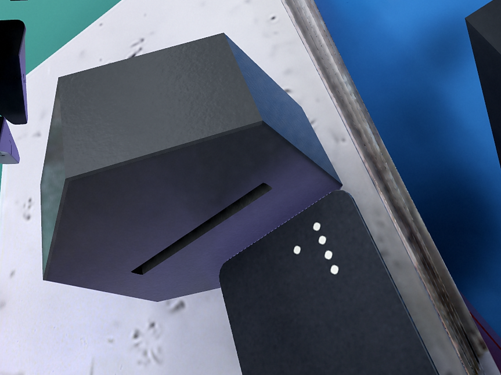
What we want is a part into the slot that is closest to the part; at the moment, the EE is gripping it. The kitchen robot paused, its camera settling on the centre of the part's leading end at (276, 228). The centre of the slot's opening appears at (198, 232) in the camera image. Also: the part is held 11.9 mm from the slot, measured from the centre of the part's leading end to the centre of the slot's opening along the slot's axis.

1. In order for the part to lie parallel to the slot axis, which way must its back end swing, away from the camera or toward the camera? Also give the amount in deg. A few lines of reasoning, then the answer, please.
If it were straight, the part would be seen about 63° from end-on
It's seen about 64° from end-on
Its back end leans 64 - 63 = 1° away from the camera, so its leading end points toward the camera
=> toward, 1°
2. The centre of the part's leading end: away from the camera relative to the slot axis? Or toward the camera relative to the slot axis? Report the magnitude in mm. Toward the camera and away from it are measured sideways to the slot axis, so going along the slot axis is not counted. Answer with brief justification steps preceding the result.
Leading end at (276, 228), slot at (198, 232)
Gap along the axis ≈ 11.9 mm
Pushed straight in, it lands at (267, 205)
Its miss has a component of 3.4 px toward the camera
Scale that way ≈ 1.17 px/mm
Offset = 3.4 / 1.17 = 2.9 mm
=> toward, 2.9 mm
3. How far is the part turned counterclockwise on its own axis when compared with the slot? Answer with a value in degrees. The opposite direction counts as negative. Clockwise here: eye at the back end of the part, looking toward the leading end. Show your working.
Across its leading end, its midline runs from (221, 264) to (339, 187)
Matched to the slot, that would run from (216, 263) to (343, 189)
So it's rolled about 6° counterclockwise
=> 6
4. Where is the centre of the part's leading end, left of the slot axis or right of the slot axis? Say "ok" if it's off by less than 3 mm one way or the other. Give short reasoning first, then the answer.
Leading end at (276, 228), slot at (198, 232)
Gap along the axis ≈ 11.9 mm
Pushed straight in, it lands at (267, 205)
Its miss has a component of 73.7 px right
Scale that way ≈ 2.34 px/mm
Offset = 73.7 / 2.34 = 31.5 mm
=> right
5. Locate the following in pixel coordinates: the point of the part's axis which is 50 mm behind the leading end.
(319, 351)
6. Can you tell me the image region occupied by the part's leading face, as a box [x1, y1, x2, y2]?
[219, 186, 340, 265]
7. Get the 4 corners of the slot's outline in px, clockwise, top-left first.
(130, 272), (263, 182), (273, 188), (142, 275)
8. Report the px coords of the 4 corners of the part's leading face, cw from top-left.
(219, 264), (338, 186), (340, 187), (222, 265)
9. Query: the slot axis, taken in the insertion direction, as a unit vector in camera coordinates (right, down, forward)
[-0.29, -0.75, 0.60]
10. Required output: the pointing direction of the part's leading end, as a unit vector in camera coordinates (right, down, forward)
[-0.27, -0.76, 0.59]
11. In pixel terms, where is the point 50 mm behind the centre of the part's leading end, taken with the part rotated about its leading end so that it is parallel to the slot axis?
(323, 349)
